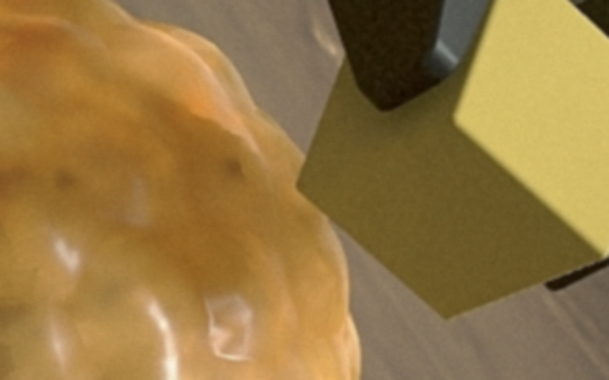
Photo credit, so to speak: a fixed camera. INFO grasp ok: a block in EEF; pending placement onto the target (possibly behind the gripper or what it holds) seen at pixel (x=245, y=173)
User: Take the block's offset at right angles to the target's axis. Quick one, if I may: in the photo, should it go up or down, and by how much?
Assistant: Up, 8 mm

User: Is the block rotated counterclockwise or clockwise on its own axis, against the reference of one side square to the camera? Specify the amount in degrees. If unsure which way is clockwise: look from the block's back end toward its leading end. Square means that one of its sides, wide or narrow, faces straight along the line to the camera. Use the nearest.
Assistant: counterclockwise, 35°

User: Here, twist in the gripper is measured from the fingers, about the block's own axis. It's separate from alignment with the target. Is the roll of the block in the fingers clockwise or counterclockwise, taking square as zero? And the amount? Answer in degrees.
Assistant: counterclockwise, 6°

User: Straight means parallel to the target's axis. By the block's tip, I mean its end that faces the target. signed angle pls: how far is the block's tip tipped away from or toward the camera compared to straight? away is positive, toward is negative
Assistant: +7°

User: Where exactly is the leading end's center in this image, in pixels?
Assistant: (400, 172)

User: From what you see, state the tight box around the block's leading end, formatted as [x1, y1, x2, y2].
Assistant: [291, 21, 504, 324]

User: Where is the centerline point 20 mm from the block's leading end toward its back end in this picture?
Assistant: (530, 116)

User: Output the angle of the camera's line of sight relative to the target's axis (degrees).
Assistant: 54°

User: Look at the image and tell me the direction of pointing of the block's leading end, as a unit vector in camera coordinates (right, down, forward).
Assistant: [-0.62, 0.27, 0.74]

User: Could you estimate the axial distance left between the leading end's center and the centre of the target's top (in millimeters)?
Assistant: 19 mm

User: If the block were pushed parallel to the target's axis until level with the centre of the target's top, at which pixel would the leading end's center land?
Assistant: (274, 238)
